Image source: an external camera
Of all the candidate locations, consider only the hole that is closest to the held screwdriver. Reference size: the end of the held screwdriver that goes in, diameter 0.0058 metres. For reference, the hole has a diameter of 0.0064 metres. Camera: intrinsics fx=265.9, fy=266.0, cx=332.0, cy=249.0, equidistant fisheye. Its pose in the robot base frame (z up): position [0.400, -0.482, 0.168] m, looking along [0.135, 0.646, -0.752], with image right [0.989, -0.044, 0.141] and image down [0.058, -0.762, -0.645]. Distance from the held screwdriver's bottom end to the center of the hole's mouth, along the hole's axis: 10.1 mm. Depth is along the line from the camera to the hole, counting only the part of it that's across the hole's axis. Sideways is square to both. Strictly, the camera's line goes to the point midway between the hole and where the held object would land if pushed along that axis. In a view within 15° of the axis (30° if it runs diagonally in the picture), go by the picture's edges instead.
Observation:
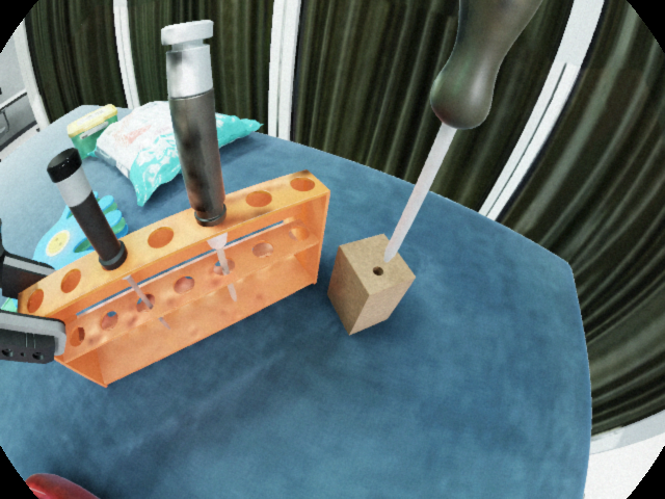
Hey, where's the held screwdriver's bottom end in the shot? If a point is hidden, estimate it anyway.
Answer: [386, 260]
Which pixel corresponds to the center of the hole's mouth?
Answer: [378, 271]
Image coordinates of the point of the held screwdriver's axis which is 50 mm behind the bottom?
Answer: [424, 183]
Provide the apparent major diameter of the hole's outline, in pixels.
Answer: 11 px
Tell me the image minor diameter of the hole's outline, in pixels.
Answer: 9 px
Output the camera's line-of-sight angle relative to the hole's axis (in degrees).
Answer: 40°
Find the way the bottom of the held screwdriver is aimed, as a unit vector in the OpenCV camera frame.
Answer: [-0.17, 0.65, 0.74]
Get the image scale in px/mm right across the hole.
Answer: 1.8
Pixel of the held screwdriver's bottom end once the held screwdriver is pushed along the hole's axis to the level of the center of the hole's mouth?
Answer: [380, 271]
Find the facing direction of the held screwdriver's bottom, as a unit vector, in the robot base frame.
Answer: [-0.03, -0.01, -1.00]
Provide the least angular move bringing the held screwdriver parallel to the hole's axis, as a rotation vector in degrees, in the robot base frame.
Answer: [1, -2, 0]
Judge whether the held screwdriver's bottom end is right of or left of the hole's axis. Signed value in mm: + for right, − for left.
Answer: 1
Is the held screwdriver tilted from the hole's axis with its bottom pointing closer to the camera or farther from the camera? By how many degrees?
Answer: Closer, 1°
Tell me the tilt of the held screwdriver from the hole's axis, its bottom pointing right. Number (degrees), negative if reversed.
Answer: -1
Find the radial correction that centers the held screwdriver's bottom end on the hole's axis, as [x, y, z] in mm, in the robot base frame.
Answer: [-1.5, 0.3, 0.0]
